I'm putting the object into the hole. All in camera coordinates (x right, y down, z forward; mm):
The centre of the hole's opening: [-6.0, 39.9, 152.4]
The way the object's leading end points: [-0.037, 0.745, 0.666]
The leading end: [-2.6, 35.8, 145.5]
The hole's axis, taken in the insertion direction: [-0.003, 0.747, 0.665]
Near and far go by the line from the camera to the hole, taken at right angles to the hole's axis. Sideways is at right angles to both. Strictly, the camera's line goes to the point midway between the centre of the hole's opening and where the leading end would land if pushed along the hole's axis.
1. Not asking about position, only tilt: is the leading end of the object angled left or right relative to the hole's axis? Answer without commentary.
Left
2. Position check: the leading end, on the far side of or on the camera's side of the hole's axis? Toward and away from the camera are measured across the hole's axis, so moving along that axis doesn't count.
Camera's side
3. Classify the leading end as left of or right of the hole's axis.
Right
